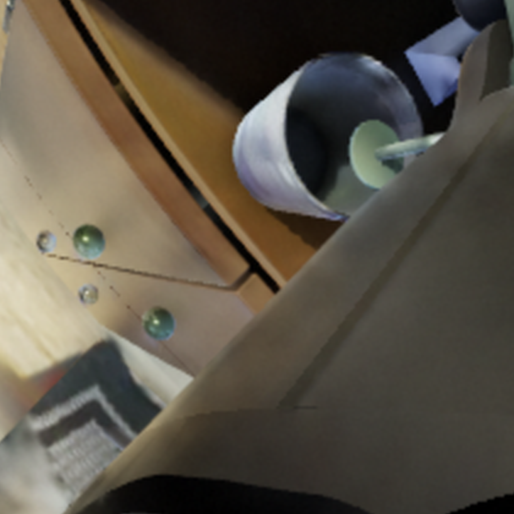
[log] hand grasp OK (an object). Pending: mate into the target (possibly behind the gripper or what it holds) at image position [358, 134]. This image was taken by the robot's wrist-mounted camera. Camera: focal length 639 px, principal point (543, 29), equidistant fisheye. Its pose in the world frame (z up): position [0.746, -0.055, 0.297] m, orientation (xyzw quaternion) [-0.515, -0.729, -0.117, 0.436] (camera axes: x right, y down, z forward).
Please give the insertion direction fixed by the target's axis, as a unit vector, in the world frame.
[0.00, 0.00, -1.00]

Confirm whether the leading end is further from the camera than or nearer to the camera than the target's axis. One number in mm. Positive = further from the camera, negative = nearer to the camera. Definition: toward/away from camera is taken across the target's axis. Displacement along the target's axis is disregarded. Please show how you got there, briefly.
Leading end at (375, 155), target at (358, 134)
Gap along the axis ≈ 9.8 mm
Pushed straight in, it lands at (361, 158)
Its miss has a component of 3.4 px nearer to the camera
Scale that way ≈ 2.1 px/mm
Offset = 3.4 / 2.1 = 1.6 mm
So: -1.6

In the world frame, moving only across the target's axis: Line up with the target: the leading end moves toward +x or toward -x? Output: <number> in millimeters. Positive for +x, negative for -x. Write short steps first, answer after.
Move toward the bottom of the picture ≈ -9.2 mm, along [0.84, 0.54, 0.00]
Move further from the camera ≈ 1.6 mm, along [-0.54, 0.84, 0.00]
x: -9.2 × 0.84 + 1.6 × -0.54 = -8.6 mm
So: -8.6

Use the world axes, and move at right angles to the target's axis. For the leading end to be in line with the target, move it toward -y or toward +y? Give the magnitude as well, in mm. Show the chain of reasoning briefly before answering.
Move toward the bottom of the picture ≈ -9.2 mm, along [0.84, 0.54, 0.00]
Move further from the camera ≈ 1.6 mm, along [-0.54, 0.84, 0.00]
y: -9.2 × 0.54 + 1.6 × 0.84 = -3.6 mm
So: 3.6 mm -y

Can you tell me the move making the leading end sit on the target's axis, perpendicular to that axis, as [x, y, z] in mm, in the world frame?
[-8.6, -3.6, 0.0]
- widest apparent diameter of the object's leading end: 69 px
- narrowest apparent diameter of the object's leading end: 50 px
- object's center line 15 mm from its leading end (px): (402, 149)
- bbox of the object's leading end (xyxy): [348, 121, 400, 189]
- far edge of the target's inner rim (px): (418, 119)
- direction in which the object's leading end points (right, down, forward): [-0.82, 0.27, 0.50]
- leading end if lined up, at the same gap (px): (372, 130)
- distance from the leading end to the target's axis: 9.3 mm
